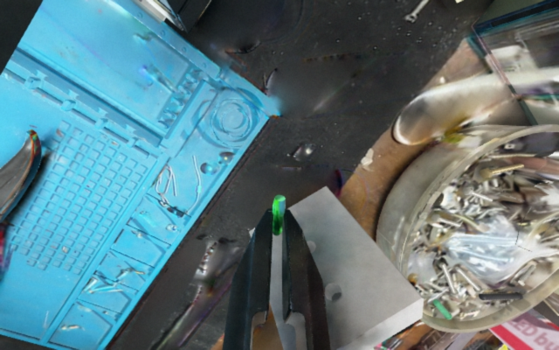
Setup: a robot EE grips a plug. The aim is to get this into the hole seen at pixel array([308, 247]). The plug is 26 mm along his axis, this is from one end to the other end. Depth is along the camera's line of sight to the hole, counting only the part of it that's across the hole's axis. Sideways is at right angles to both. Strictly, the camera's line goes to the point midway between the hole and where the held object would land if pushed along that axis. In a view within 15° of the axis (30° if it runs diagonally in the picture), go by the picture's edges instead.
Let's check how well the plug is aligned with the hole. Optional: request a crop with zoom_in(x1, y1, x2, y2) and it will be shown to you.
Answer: zoom_in(210, 180, 330, 300)
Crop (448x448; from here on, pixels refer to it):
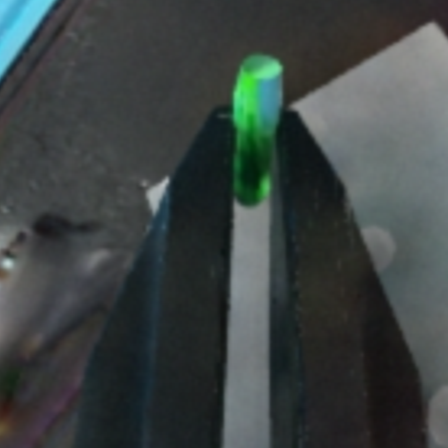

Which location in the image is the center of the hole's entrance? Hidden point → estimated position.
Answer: [369, 250]

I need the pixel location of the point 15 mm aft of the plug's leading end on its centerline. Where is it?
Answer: [257, 126]

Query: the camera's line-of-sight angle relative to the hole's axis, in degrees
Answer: 31.9

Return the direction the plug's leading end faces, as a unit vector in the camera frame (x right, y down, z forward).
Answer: [-0.10, 0.85, 0.52]

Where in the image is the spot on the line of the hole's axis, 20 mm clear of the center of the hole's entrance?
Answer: [331, 192]

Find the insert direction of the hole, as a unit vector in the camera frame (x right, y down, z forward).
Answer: [0.39, 0.68, 0.62]

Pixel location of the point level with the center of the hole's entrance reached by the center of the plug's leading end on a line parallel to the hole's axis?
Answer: [304, 269]

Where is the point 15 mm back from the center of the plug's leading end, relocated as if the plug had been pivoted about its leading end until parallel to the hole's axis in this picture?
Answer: [209, 145]

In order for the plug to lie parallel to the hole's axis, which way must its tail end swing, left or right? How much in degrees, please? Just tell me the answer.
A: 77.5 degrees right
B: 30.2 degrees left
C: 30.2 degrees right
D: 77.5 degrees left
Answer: B

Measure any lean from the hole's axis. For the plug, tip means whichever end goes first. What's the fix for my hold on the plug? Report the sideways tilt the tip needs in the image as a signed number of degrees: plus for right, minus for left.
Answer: 30.2°

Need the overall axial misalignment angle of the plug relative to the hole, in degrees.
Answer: 30.4
